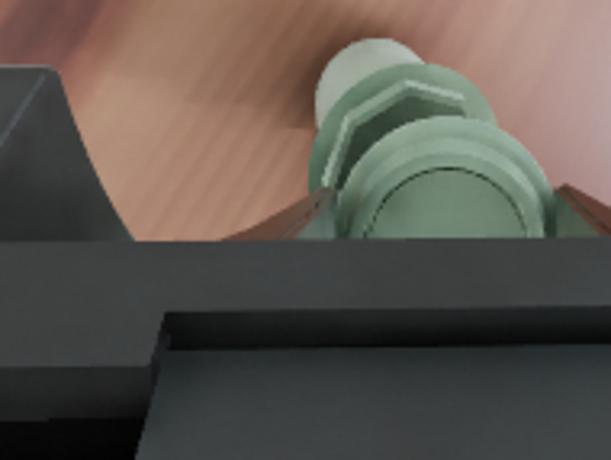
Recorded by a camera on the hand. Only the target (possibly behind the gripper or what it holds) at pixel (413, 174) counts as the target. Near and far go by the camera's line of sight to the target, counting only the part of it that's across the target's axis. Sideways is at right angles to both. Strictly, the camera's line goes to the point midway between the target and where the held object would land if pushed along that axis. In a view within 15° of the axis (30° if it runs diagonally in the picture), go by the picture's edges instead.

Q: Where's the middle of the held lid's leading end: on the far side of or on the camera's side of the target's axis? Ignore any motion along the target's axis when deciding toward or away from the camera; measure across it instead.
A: far side
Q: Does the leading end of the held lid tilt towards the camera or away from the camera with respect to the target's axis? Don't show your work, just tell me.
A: away
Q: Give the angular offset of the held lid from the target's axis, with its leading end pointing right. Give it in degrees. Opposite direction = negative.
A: 14
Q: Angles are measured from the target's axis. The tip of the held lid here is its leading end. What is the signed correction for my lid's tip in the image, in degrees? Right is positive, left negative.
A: -14°
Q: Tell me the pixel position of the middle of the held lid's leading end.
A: (446, 229)
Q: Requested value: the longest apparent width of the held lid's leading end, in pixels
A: 231 px
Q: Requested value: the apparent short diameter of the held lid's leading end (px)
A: 222 px
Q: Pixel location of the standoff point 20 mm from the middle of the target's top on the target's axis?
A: (443, 233)
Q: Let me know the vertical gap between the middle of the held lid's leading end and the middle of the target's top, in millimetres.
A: 14.0 mm
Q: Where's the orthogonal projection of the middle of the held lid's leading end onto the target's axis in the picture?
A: (433, 214)
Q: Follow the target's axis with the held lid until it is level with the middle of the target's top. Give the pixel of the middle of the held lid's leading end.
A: (425, 189)
